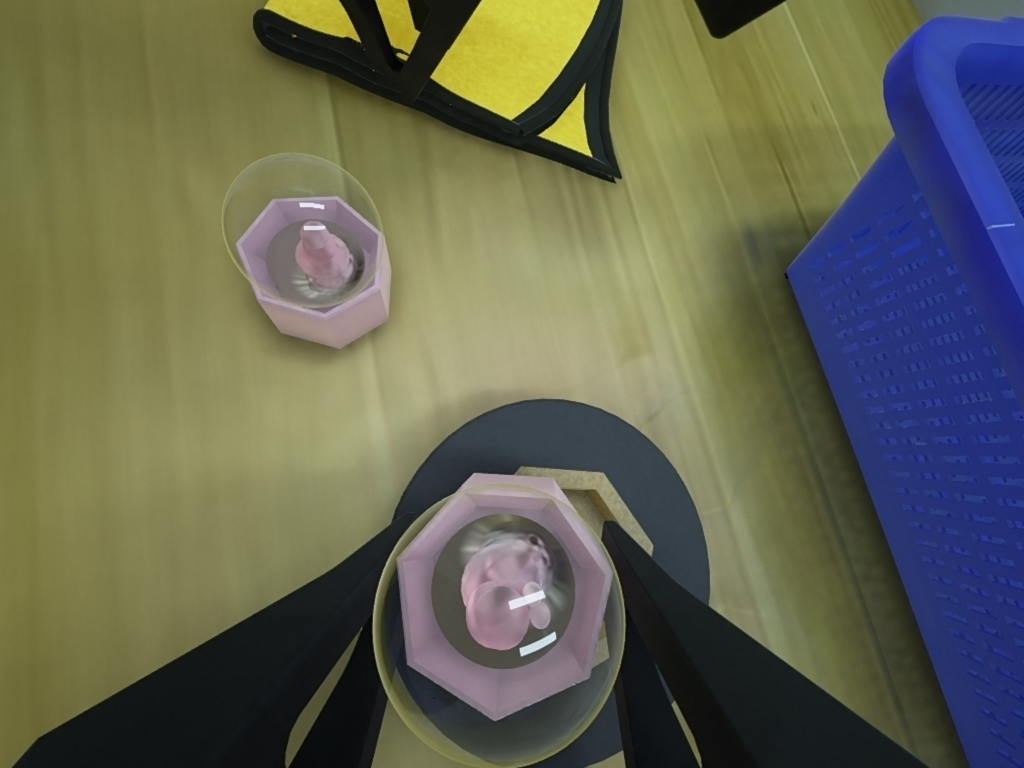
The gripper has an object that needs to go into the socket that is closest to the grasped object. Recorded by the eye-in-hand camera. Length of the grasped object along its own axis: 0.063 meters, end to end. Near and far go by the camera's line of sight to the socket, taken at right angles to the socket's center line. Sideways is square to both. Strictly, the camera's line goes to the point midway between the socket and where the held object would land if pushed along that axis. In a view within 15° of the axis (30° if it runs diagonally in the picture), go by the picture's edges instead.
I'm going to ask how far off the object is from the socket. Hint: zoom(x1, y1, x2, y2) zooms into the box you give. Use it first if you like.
zoom(300, 160, 900, 760)
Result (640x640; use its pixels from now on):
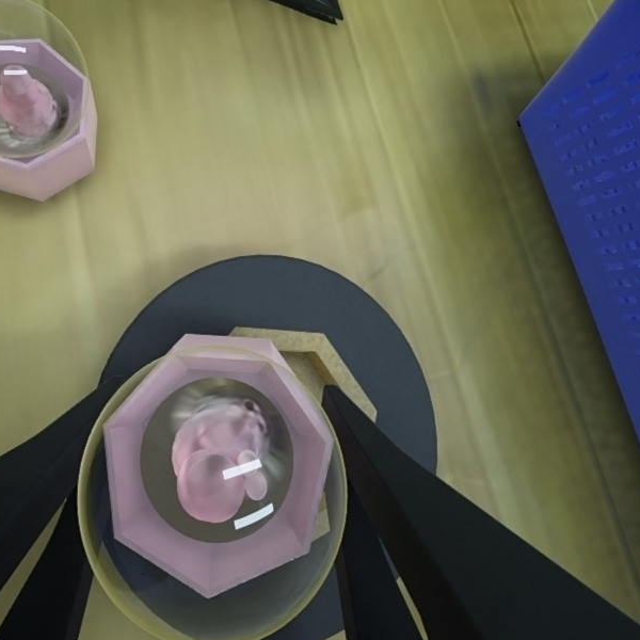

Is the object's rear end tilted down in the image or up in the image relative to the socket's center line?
Down

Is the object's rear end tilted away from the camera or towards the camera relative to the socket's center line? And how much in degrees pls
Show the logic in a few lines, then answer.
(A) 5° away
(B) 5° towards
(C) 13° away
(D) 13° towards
Leading end at (222, 428)
50 mm back along its center line: (213, 485)
If it were straight, that would be at (298, 469)
The difference has a component of 69.9 px towards the camera
At about 6.26 px/mm, that's 69.9 / 6.26 = 11.2 mm
Its rear end leans asin(11.2 / 50) = 13° that way, so its leading end points away from the camera
=> D

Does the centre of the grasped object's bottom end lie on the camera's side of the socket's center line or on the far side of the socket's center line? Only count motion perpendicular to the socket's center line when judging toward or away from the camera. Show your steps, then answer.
Leading end at (222, 428), socket at (278, 434)
Gap along the axis ≈ 10.6 mm
Pushed straight in, it lands at (213, 423)
Its miss has a component of 64.9 px towards the camera
Scale that way ≈ 3.46 px/mm
Offset = 64.9 / 3.46 = 18.8 mm
=> Camera's side
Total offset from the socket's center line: 19.3 mm
